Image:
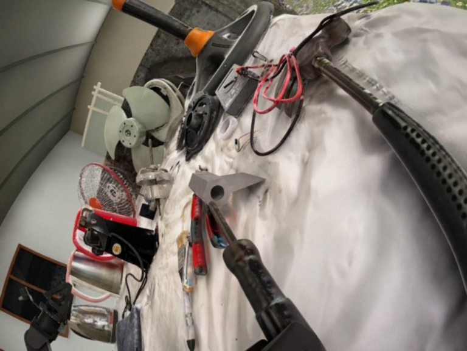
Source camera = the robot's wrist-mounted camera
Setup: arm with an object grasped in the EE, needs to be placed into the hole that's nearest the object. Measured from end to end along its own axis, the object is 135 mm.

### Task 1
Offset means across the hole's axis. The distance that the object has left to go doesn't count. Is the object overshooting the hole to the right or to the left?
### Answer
left

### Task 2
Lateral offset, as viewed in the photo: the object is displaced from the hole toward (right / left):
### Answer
Left

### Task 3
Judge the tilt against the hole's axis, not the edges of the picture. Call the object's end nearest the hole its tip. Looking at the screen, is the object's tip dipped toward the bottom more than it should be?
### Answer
No

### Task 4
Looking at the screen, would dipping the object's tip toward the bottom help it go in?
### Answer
Yes

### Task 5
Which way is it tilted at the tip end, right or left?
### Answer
right

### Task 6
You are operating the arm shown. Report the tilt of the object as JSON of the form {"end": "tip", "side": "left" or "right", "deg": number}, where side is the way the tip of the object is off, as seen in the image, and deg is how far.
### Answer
{"end": "tip", "side": "right", "deg": 2}

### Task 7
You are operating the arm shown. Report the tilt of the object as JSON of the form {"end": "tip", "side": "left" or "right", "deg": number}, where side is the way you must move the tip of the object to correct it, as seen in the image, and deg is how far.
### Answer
{"end": "tip", "side": "left", "deg": 2}

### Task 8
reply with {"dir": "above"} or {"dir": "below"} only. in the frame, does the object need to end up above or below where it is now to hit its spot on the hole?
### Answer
{"dir": "above"}

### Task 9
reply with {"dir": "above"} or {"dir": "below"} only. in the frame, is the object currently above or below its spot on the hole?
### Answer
{"dir": "below"}
